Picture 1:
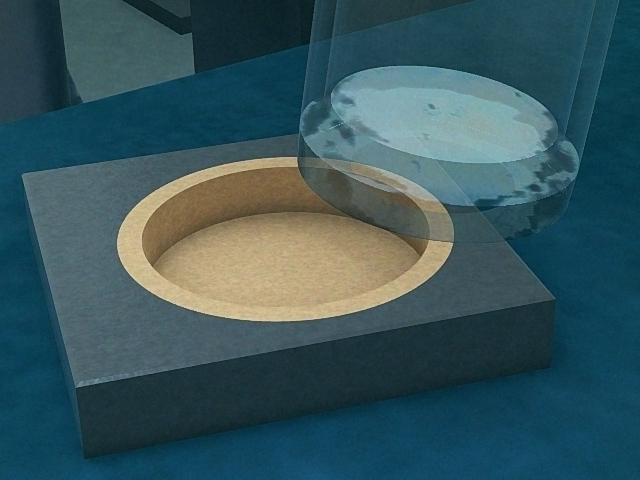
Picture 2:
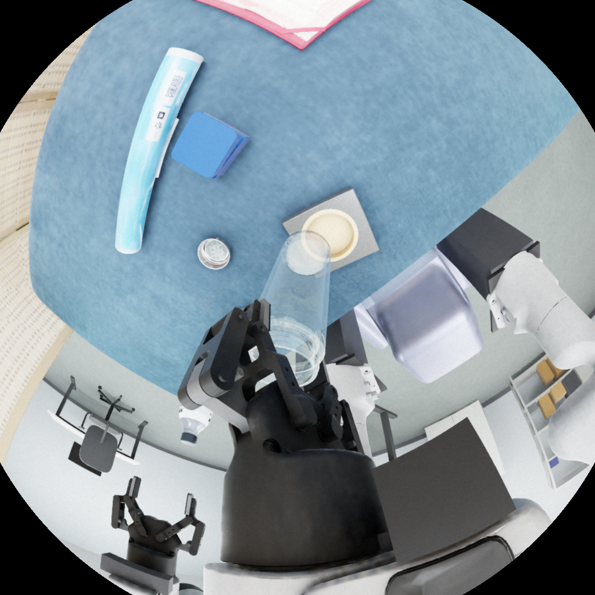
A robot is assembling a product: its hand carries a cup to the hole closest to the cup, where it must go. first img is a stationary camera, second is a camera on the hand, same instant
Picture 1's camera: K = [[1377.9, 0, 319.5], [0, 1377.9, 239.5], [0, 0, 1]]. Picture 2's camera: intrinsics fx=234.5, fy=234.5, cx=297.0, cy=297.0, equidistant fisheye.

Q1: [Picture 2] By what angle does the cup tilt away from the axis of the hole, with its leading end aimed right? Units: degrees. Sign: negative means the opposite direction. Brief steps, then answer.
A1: Leading end at (306, 252)
50 mm back along its center line: (302, 271)
If it were straight, that would be at (307, 270)
The difference has a component of 5.8 px left
At about 0.84 px/mm, that's 5.8 / 0.84 = 6.9 mm
Its rear end leans asin(6.9 / 50) = 8° that way, so its leading end points right
Final answer: 8

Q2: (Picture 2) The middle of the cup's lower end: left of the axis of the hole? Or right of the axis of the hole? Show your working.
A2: Leading end at (306, 252), hole at (330, 236)
Gap along the axis ≈ 7.0 mm
Pushed straight in, it lands at (306, 249)
Its miss has a component of 25.5 px left
Scale that way ≈ 0.72 px/mm
Offset = 25.5 / 0.72 = 35.4 mm
Final answer: Left

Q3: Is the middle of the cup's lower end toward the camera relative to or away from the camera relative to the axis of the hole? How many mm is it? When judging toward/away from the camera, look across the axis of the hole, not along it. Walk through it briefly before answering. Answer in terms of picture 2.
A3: Picture 2: leading end at (306, 252), hole at (330, 236)
Picture 1: leading end at (432, 175), hole at (285, 230)
Let g be the gap along the axis, d the offset away from picture 2's camera, and s the offset to the right in picture 2
s ≈ -35.3 mm
In picture 2 it looks 10.8 mm out along the axis: 0.4 g + 0.91 d + 0.13 s = 10.8
In picture 1 it looks 11.9 mm out along the axis: 0.88 g + 0.48 d + 0.02 s = 11.9
Solving: g = 6.7 mm, d = 14.0 mm
Final answer: 14.0 mm away
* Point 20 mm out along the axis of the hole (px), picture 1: (283, 154)
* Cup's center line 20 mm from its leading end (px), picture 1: (446, 100)
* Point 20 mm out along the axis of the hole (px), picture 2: (331, 242)
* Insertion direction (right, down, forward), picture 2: [0.00, -0.60, 0.80]
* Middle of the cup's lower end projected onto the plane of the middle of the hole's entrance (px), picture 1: (432, 201)
